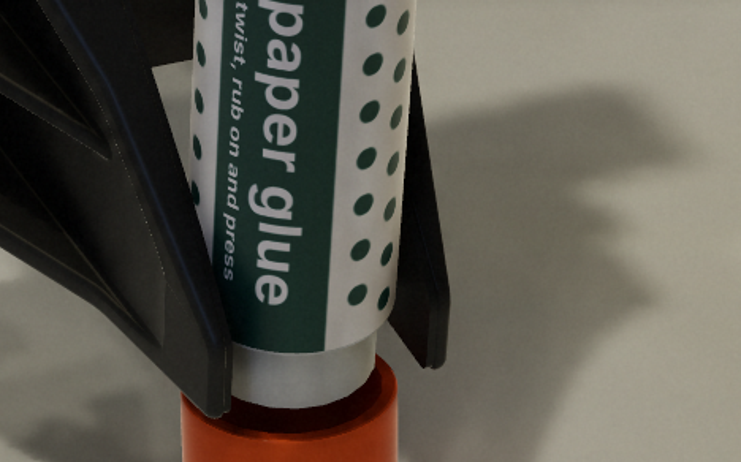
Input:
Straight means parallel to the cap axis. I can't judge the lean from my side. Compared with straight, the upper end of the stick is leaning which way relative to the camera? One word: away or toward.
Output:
toward
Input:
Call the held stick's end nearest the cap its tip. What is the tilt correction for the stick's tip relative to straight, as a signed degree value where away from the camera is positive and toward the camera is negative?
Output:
-7°
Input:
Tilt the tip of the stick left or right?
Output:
Right
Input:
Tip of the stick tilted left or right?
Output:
Left
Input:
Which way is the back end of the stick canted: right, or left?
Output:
It's canted right.
